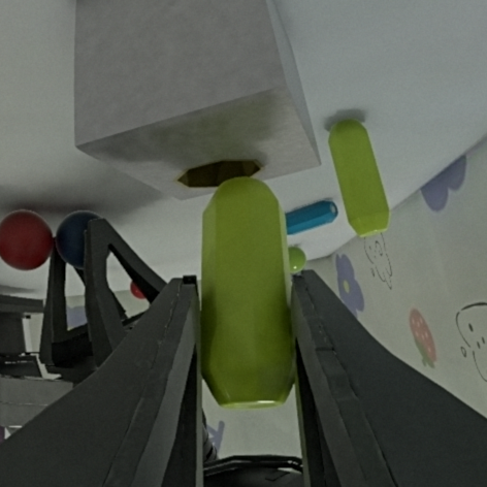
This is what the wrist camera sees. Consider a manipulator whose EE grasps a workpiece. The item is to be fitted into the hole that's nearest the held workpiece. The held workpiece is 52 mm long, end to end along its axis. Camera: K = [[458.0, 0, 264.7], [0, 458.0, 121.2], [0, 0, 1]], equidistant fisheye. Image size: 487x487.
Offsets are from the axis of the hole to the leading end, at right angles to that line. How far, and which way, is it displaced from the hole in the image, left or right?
5.2 mm right

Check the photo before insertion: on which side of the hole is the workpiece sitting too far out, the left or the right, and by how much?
The right, 5.2 mm

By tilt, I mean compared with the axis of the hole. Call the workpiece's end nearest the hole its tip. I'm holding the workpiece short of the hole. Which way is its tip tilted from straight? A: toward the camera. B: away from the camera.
B

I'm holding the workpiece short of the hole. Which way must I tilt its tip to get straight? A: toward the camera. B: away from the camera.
A

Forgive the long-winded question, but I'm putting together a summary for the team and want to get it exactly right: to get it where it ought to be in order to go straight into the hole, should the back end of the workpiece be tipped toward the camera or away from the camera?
Away

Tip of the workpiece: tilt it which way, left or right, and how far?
7.7° to the left

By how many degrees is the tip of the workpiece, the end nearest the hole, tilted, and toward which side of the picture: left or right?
7.7° to the right

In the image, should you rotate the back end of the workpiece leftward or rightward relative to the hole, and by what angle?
Rightward, 7.7°
